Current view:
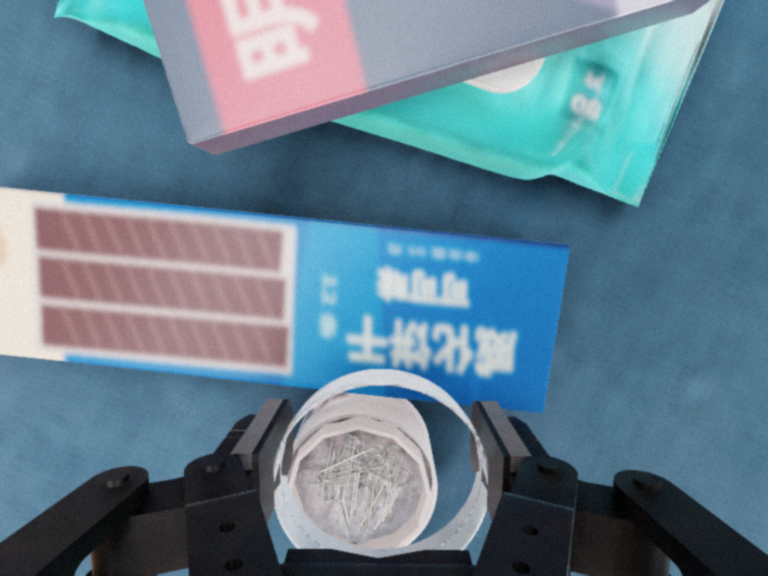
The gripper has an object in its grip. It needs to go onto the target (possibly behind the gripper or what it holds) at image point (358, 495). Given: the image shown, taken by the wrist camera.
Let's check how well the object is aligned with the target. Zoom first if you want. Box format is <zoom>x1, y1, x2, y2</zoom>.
<zoom>160, 156, 580, 576</zoom>
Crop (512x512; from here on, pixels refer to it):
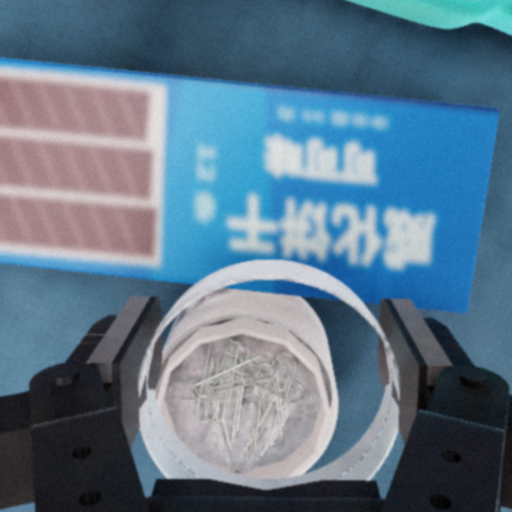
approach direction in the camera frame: [0.00, -0.12, 0.99]
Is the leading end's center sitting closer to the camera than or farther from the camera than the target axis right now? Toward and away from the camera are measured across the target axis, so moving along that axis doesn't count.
closer
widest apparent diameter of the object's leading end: 236 px
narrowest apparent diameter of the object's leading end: 218 px
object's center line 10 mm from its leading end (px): [269, 395]
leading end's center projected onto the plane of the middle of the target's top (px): [270, 332]
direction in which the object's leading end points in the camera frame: [0.00, -0.16, 0.99]
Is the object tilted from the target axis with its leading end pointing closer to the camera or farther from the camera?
closer
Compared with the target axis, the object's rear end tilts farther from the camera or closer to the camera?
farther
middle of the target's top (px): [242, 413]
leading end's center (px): [269, 372]
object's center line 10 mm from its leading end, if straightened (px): [269, 394]
